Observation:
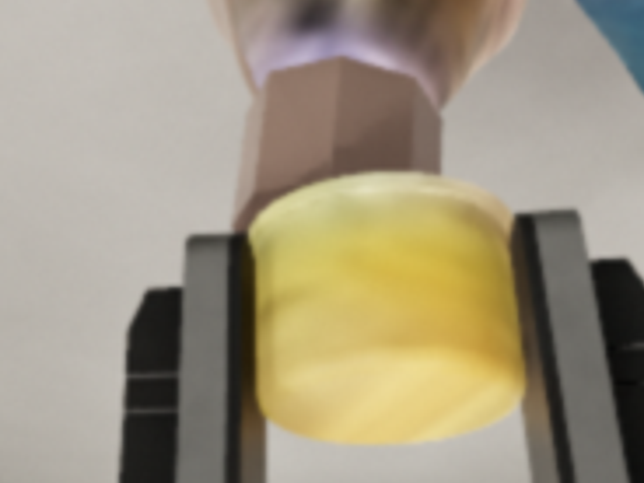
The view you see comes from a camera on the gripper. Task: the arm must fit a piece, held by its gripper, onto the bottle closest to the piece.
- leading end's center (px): [380, 236]
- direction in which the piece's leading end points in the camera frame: [-0.03, -0.89, 0.45]
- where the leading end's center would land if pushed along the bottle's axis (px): [381, 212]
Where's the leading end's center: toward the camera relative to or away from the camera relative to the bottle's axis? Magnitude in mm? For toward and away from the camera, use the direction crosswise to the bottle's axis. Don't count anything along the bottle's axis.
toward, 6.7 mm
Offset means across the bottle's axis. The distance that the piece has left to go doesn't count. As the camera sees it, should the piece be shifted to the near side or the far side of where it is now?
the far side
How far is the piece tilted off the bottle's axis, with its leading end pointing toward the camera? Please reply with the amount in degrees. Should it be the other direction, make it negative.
+2
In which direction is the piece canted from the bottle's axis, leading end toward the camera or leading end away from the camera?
toward
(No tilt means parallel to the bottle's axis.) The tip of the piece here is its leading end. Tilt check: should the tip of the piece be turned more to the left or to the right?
right
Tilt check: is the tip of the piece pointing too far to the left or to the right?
left
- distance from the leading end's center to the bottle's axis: 8.9 mm
